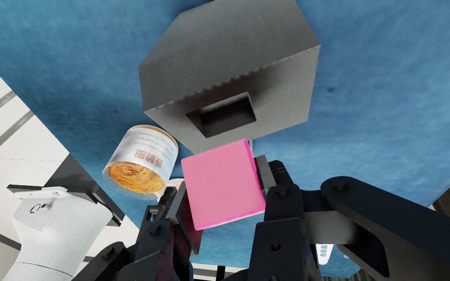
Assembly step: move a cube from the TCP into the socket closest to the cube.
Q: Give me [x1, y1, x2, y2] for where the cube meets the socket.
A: [60, 50, 280, 270]
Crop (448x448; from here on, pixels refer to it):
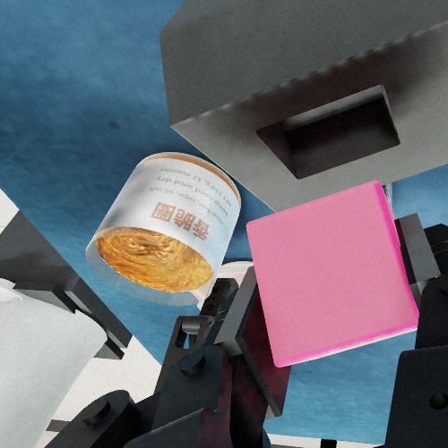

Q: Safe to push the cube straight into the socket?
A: No. Swing the cube's tail end 4° towards the camera, pivoting on its leading end. Shift the cube 0.87 cm right and 0.83 cm away from the camera. Then guide it straight in.

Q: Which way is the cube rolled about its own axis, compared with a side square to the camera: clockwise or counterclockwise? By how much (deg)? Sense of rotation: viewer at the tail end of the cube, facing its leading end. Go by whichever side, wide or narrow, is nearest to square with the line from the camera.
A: 10° counterclockwise
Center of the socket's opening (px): (334, 138)
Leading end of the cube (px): (326, 216)
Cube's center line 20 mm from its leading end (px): (345, 285)
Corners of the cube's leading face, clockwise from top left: (243, 222), (378, 177), (393, 212), (288, 245)
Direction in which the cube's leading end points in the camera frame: [-0.26, -0.90, 0.34]
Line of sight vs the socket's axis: 60°
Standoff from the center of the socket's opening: 2.88 cm
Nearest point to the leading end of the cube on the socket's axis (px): (357, 218)
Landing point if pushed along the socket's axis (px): (305, 132)
